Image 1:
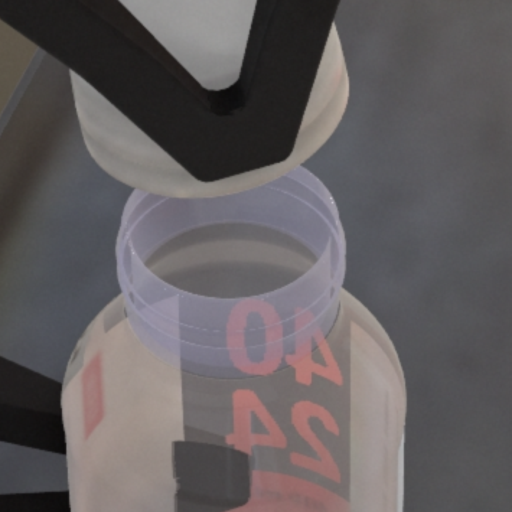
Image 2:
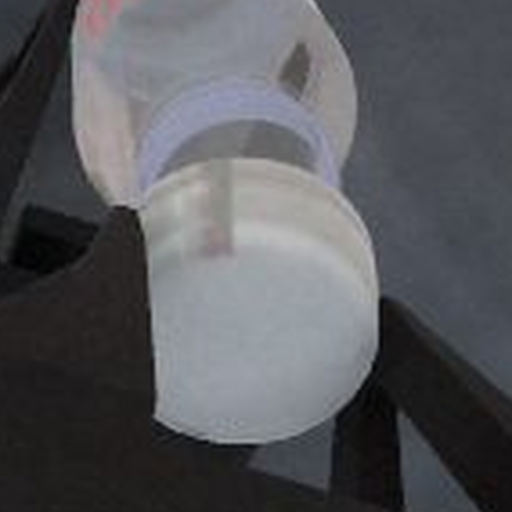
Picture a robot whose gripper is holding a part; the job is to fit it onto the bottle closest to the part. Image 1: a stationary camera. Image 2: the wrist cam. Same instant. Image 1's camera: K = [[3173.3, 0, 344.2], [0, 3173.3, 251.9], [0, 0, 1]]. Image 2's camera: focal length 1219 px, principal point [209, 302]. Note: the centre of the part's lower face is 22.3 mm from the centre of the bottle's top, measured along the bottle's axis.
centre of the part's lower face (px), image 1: [216, 108]
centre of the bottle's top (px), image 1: [230, 222]
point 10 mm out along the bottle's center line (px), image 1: [229, 177]
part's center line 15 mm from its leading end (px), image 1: [198, 35]
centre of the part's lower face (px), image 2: [240, 269]
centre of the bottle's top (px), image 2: [242, 206]
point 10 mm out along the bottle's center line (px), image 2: [250, 232]
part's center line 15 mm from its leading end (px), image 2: [241, 327]
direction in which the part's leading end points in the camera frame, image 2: [0.01, -0.60, 0.80]
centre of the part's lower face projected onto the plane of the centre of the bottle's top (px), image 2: [223, 207]
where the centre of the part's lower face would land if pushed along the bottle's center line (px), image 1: [219, 210]
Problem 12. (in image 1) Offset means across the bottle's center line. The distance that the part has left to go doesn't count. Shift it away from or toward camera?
Toward
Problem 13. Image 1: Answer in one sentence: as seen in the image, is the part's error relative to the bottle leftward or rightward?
Its error is leftward.
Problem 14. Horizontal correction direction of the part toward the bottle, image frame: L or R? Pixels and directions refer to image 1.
R
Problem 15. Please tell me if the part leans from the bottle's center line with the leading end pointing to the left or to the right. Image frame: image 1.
right
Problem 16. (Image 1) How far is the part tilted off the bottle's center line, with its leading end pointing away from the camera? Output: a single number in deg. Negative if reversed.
-2
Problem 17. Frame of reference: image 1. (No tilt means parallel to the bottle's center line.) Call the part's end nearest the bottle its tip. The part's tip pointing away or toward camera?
toward
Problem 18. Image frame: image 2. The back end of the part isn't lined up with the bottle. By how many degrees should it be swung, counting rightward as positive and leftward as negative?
+8°
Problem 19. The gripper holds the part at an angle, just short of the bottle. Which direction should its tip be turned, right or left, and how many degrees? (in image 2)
Left, 8 degrees
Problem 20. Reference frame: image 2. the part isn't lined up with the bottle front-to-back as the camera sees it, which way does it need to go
back, away from the camera
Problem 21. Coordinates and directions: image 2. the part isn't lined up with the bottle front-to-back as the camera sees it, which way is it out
forward, toward the camera
